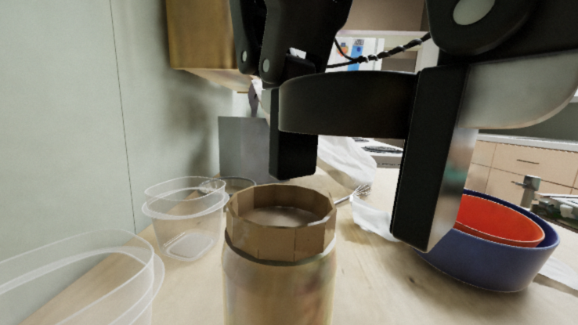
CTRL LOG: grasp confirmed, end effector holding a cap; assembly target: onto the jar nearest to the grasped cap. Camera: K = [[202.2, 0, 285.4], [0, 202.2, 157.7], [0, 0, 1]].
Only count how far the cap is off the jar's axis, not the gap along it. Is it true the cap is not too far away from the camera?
Yes
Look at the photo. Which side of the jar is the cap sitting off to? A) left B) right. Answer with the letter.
B
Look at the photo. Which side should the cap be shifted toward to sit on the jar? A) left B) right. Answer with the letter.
A
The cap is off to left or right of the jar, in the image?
Right
